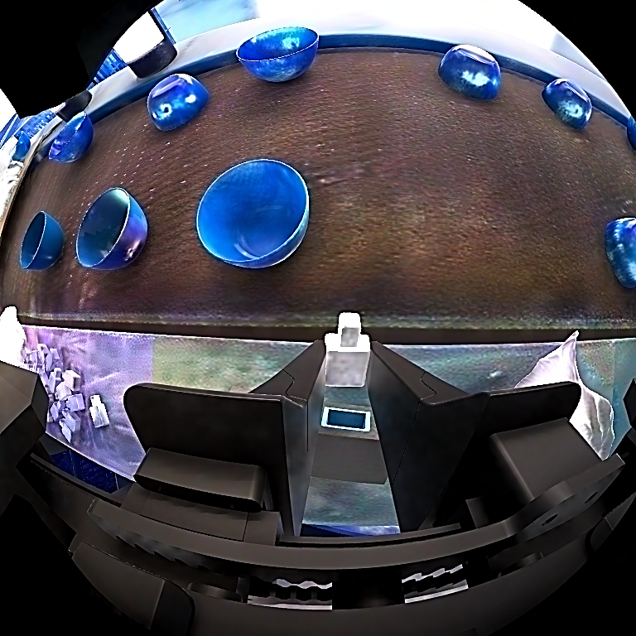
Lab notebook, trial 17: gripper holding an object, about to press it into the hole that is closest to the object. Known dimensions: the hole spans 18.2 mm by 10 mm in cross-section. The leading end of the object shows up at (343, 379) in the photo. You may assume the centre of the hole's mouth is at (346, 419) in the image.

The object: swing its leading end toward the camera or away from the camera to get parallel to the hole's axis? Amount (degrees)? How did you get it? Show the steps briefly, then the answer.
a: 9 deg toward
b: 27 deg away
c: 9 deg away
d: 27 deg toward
Leading end at (343, 379)
30 mm back along its center line: (350, 324)
If it were straight, that would be at (350, 317)
The difference has a component of 6.3 px toward the camera
At about 1.32 px/mm, that's 6.3 / 1.32 = 4.8 mm
Its back end leans asin(4.8 / 30) = 9° that way, so its leading end points away from the camera
=> a

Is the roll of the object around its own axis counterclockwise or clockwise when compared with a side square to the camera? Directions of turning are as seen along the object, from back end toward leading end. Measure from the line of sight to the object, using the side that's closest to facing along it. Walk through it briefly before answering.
Across its leading end, its midline runs from (323, 378) to (363, 379)
Square to the camera, that would run from (323, 376) to (363, 381)
So it's rolled about 7° counterclockwise
=> Counterclockwise

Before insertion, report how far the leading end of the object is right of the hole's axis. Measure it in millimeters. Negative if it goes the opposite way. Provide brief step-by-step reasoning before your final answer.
Leading end at (343, 379), hole at (346, 419)
Gap along the axis ≈ 22.2 mm
Pushed straight in, it lands at (339, 413)
Its miss has a component of 8.0 px left
Scale that way ≈ 2.1 px/mm
Offset = 8.0 / 2.1 = 3.8 mm
=> -3.8

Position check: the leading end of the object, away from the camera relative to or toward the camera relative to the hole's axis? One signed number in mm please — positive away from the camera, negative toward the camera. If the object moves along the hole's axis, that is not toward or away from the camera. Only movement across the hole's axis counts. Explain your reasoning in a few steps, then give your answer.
Leading end at (343, 379), hole at (346, 419)
Gap along the axis ≈ 22.2 mm
Pushed straight in, it lands at (339, 413)
Its miss has a component of 4.8 px away from the camera
Scale that way ≈ 1.55 px/mm
Offset = 4.8 / 1.55 = 3.1 mm
=> 3.1

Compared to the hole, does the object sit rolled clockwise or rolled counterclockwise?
Counterclockwise

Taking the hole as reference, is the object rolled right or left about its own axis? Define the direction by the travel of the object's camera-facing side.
Right

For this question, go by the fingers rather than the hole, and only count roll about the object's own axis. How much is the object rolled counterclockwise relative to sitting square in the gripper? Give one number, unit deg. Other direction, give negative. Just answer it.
-1
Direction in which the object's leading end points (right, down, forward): [-0.02, 0.79, 0.61]
